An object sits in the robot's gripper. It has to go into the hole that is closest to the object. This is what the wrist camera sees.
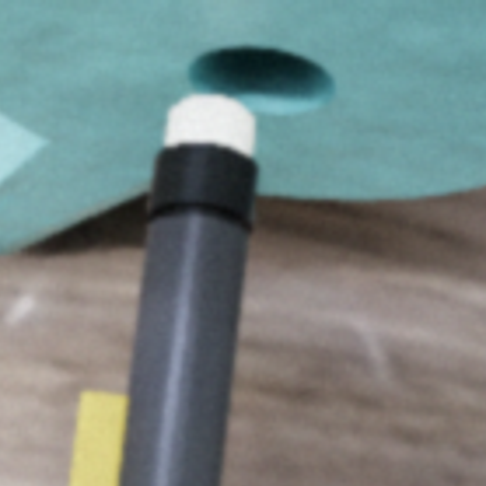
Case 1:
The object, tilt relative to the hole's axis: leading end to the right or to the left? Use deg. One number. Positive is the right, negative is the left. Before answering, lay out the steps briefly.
Leading end at (213, 110)
20 mm back along its center line: (184, 349)
If it were straight, that would be at (181, 353)
The difference has a component of 2.1 px to the right
At about 14.59 px/mm, that's 2.1 / 14.59 = 0.1 mm
Its back end leans asin(0.1 / 20) = 0° that way
Final answer: 0
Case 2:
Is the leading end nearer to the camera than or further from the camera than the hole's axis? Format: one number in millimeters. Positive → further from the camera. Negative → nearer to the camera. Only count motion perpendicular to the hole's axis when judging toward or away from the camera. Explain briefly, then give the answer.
Leading end at (213, 110), hole at (261, 81)
Gap along the axis ≈ 3.0 mm
Pushed straight in, it lands at (217, 77)
Its miss has a component of 1.3 px further from the camera
Scale that way ≈ 6.04 px/mm
Offset = 1.3 / 6.04 = 0.2 mm
Final answer: 0.2
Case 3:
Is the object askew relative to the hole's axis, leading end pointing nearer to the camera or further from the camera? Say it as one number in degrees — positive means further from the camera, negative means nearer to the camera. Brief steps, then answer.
Leading end at (213, 110)
20 mm back along its center line: (184, 349)
If it were straight, that would be at (181, 353)
The difference has a component of 4.3 px nearer to the camera
At about 3.63 px/mm, that's 4.3 / 3.63 = 1.2 mm
Its back end leans asin(1.2 / 20) = 3° that way, so its leading end points further from the camera
Final answer: 3
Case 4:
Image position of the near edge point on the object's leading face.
(215, 90)
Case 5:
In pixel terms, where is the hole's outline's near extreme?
(267, 47)
